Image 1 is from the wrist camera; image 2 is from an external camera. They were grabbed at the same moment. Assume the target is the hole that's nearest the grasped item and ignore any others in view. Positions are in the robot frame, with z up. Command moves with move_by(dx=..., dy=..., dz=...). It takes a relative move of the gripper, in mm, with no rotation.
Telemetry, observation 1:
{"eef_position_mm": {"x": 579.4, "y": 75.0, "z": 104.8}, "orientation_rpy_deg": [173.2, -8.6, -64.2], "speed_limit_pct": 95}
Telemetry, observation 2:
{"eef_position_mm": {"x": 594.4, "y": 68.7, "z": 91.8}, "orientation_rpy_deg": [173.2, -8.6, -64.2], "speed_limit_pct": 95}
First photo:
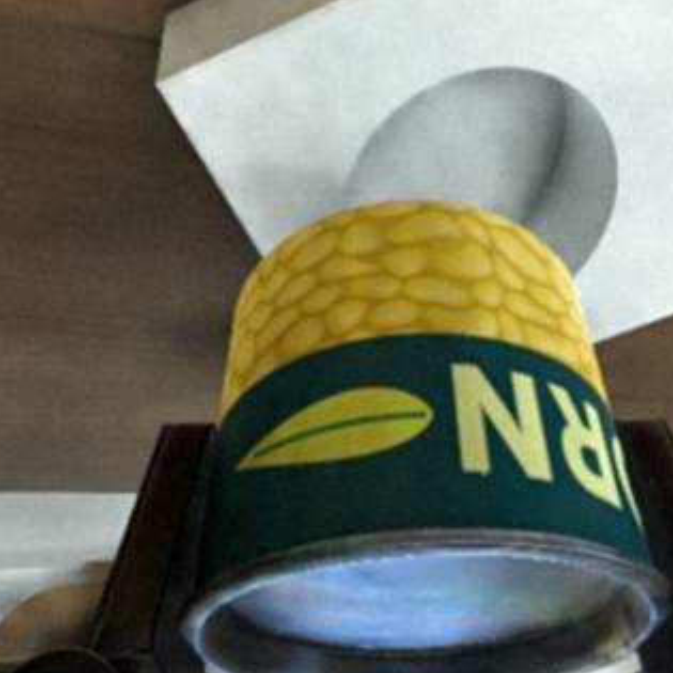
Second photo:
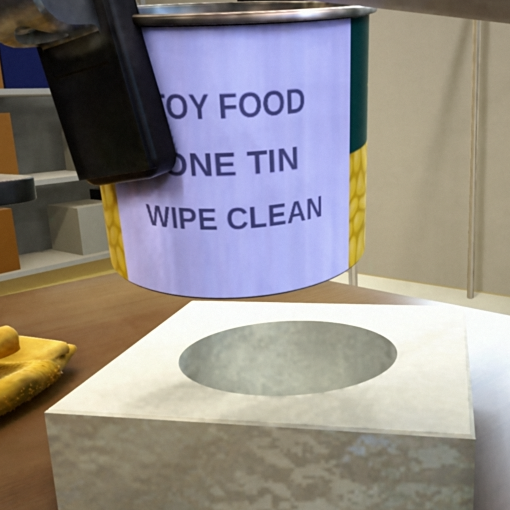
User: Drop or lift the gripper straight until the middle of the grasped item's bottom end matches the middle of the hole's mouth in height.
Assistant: move_by(dx=0.0, dy=0.0, dz=-36.0)
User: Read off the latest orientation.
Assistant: [173.2, -8.6, -64.2]
